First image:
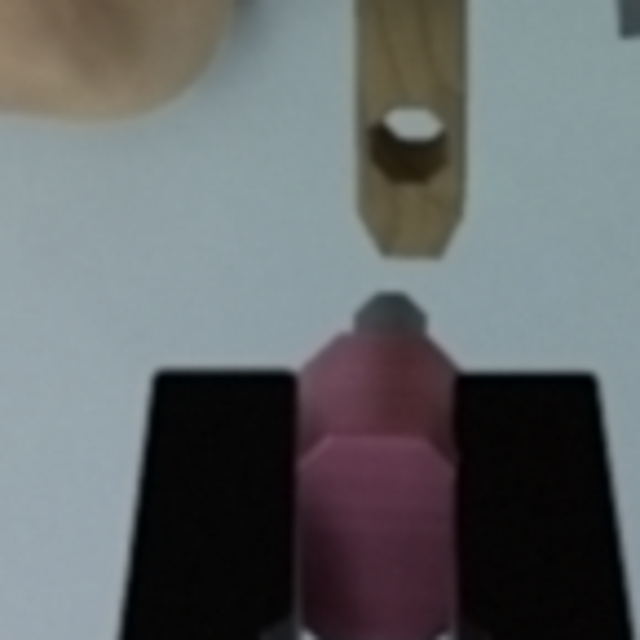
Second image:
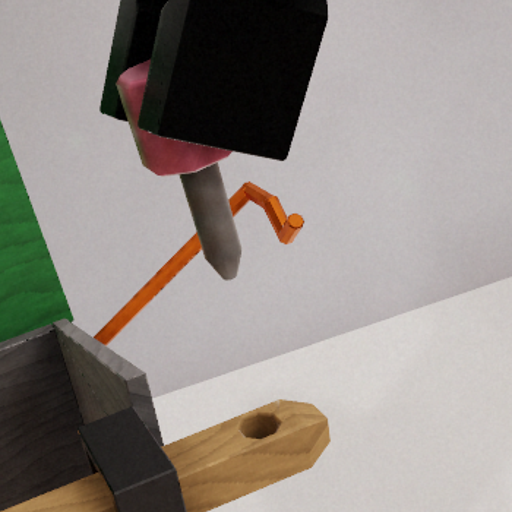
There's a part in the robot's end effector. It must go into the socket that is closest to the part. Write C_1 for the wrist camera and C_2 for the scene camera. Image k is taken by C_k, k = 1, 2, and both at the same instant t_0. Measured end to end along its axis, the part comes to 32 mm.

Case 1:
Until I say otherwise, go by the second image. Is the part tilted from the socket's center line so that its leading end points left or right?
right
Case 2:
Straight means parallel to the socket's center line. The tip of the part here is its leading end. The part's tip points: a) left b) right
b
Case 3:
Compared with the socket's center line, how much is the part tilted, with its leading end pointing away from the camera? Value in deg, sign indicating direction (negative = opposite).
0
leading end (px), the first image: (392, 305)
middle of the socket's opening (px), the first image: (409, 146)
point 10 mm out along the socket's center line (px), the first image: (401, 199)
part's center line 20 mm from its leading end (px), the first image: (382, 441)
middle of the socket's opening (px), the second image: (258, 425)
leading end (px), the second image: (230, 277)
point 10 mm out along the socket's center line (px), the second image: (250, 374)
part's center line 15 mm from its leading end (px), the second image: (202, 183)
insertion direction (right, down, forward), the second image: [0.23, 0.82, 0.52]
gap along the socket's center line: 26.9 mm
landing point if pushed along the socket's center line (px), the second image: (256, 423)
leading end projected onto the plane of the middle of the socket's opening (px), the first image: (416, 143)
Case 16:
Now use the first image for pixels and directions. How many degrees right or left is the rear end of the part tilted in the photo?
2° right.
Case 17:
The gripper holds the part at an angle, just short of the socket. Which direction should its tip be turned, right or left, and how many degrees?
Right, 2 degrees
